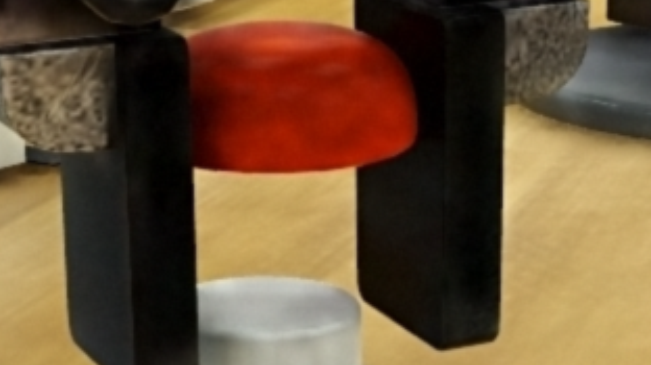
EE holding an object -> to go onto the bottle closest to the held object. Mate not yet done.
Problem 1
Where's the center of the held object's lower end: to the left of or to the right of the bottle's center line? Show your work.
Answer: Leading end at (278,140), bottle at (261,302)
Gap along the axis ≈ 17.9 mm
Pushed straight on, it lands at (279,299)
Its miss has a component of 18.5 px to the right
Scale that way ≈ 9.1 px/mm
Offset = 18.5 / 9.1 = 2.0 mm
Answer: Right

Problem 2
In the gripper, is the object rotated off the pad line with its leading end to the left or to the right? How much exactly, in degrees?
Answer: 0 degrees

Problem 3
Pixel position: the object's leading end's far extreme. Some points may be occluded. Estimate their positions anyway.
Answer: (277,109)

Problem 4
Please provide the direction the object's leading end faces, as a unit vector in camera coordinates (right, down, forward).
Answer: [0.02, 0.94, 0.33]

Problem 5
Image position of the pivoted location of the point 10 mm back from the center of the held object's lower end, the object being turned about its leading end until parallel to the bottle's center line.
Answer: (277,48)
